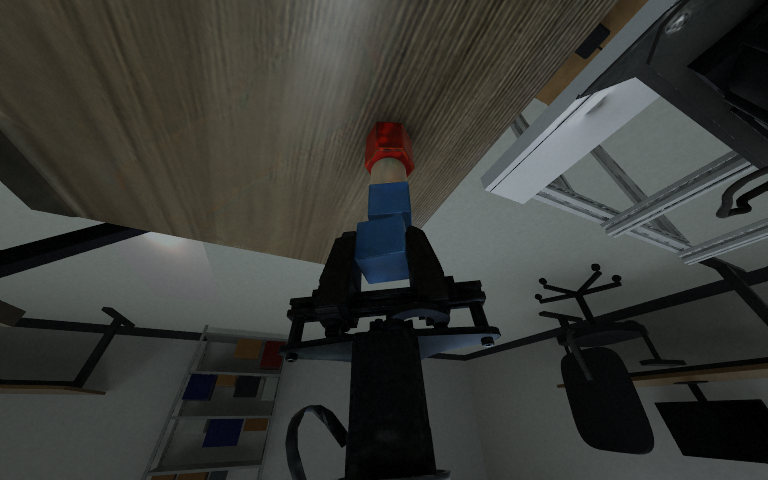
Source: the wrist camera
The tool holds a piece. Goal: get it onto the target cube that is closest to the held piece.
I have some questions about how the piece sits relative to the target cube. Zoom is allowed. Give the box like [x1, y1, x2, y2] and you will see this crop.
[320, 200, 430, 310]
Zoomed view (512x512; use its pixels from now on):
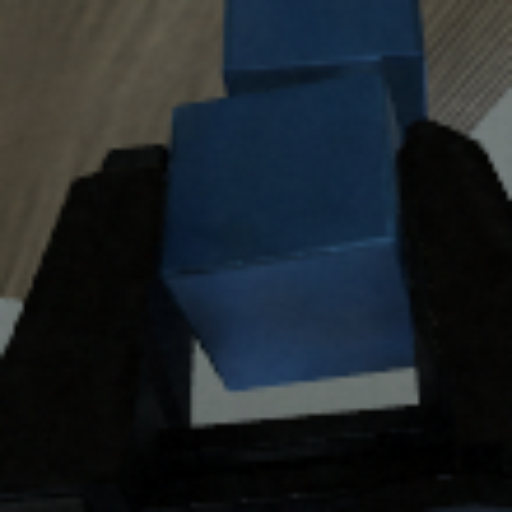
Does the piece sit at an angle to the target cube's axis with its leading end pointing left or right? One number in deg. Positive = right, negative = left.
0
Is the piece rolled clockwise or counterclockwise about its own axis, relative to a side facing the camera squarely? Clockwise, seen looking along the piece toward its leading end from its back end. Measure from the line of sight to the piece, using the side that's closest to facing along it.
counterclockwise
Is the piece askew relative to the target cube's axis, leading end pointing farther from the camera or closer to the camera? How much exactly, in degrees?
4 degrees farther
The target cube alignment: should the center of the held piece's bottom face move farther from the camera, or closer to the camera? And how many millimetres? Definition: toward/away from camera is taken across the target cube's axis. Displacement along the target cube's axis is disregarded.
1 mm closer
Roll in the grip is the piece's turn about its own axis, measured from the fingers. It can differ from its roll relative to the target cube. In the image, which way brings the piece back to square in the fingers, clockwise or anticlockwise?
clockwise
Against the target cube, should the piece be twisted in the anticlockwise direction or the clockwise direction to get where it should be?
clockwise
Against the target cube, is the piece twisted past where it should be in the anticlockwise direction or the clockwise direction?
anticlockwise
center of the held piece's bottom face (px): (300, 156)
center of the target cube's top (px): (330, 130)
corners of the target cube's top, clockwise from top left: (217, 71), (427, 54), (429, 182), (247, 194)
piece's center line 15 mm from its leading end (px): (301, 239)
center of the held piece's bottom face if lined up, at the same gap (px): (331, 150)
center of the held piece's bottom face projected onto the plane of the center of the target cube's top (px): (300, 136)
